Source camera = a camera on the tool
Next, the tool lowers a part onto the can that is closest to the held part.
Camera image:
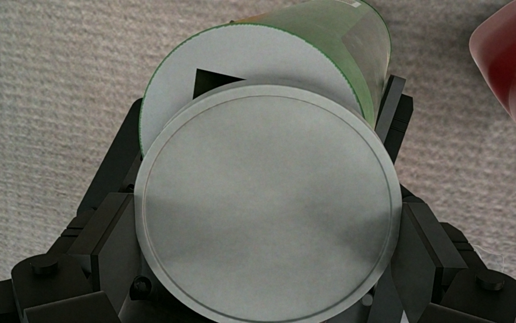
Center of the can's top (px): (247, 144)
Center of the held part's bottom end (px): (267, 205)
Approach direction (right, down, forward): [0.24, -0.31, 0.92]
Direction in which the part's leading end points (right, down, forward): [0.04, -0.33, 0.94]
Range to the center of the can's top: 16.0 cm
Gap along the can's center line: 8 mm
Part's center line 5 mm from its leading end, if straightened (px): (262, 212)
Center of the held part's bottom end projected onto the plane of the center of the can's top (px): (273, 194)

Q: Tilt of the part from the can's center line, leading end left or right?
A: Left

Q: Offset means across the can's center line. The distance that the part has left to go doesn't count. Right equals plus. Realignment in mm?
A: -7 mm

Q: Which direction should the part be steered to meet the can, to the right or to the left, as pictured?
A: It should be steered to the left.

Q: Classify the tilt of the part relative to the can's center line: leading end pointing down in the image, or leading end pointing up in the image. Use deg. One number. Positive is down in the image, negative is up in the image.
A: 0

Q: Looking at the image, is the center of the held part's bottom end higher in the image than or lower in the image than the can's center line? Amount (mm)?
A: 14 mm lower
